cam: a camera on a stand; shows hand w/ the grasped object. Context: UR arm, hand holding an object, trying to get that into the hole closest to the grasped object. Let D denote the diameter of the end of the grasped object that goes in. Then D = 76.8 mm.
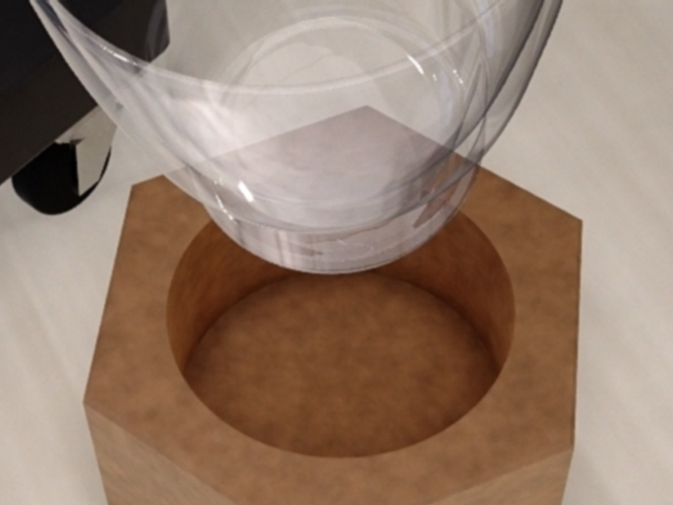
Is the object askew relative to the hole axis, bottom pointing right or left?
Right
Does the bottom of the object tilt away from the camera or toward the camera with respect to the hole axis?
Away
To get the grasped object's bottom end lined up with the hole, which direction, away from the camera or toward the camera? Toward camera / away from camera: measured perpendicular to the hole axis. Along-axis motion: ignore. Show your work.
Bottom at (335, 140), hole at (339, 307)
Gap along the axis ≈ 41.4 mm
Pushed straight in, it lands at (336, 260)
Its miss has a component of 46.6 px away from the camera
Scale that way ≈ 3.56 px/mm
Offset = 46.6 / 3.56 = 13.1 mm
Final answer: Toward
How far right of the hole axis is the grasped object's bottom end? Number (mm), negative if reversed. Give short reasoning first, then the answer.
Bottom at (335, 140), hole at (339, 307)
Gap along the axis ≈ 41.4 mm
Pushed straight in, it lands at (336, 260)
Its miss has a component of 3.3 px left
Scale that way ≈ 4.4 px/mm
Offset = 3.3 / 4.4 = 0.7 mm
Final answer: -0.7
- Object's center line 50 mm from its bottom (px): (315, 12)
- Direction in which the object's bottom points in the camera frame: [0.11, 0.33, 0.94]
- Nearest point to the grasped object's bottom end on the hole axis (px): (339, 189)
